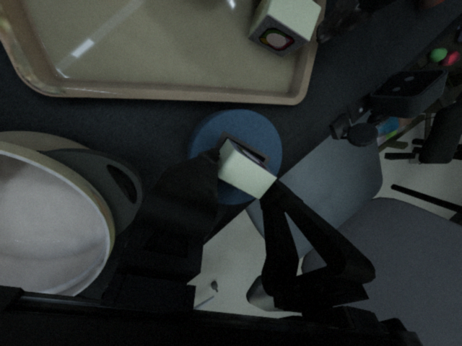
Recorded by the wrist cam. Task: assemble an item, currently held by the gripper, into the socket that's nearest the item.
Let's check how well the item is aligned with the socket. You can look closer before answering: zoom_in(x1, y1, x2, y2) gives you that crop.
zoom_in(190, 110, 290, 210)
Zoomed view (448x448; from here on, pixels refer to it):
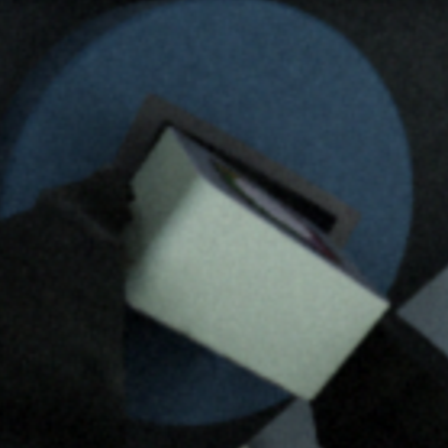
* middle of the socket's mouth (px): [223, 231]
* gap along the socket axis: 4 mm
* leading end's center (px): [214, 224]
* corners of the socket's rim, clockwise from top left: [164, 117], [340, 214], [275, 329], [96, 250]
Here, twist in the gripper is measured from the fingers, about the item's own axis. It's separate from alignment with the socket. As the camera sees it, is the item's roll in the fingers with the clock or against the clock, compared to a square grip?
with the clock
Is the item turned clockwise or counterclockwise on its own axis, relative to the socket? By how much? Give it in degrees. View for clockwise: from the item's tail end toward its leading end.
clockwise, 5°
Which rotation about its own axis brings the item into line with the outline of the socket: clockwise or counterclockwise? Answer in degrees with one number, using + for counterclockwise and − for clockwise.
+5
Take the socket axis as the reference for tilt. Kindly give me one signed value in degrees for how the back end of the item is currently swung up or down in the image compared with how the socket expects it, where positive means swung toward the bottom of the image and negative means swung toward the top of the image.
+3°
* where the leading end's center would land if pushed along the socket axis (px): [208, 219]
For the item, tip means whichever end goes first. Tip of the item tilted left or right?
Right
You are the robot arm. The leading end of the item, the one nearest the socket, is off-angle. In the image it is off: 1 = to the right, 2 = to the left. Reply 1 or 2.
1
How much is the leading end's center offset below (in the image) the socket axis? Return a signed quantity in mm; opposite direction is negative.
-3
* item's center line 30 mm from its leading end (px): [252, 288]
